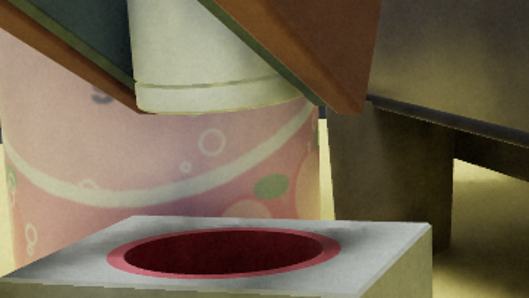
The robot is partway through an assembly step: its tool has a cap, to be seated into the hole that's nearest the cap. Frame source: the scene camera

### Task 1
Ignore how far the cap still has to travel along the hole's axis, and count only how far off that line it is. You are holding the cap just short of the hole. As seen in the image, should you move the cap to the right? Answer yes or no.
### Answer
No
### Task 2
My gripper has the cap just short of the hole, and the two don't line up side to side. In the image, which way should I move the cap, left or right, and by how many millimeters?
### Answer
Left, 1 mm
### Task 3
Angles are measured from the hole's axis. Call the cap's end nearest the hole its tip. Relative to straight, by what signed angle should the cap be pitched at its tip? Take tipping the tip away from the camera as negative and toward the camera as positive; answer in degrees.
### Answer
+3°
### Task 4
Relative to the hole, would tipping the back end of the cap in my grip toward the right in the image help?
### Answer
Yes
